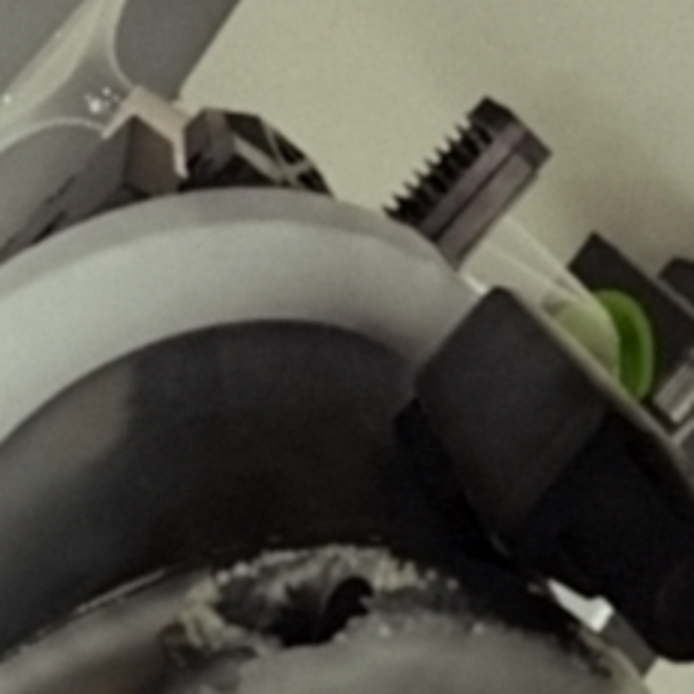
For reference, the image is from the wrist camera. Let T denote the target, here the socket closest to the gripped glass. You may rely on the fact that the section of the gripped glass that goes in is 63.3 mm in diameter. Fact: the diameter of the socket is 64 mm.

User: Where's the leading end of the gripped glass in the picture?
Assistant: (549, 377)
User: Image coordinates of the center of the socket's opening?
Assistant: (571, 390)
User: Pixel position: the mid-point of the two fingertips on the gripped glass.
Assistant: (191, 152)
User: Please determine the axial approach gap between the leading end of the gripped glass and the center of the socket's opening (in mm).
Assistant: 9.1 mm
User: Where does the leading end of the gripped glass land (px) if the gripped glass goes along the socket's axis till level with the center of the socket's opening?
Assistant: (569, 390)
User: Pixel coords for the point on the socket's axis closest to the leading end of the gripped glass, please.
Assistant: (550, 377)
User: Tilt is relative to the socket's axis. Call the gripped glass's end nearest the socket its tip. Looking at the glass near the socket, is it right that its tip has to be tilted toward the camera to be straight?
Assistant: Yes
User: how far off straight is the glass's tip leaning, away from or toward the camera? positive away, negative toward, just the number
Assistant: +10°
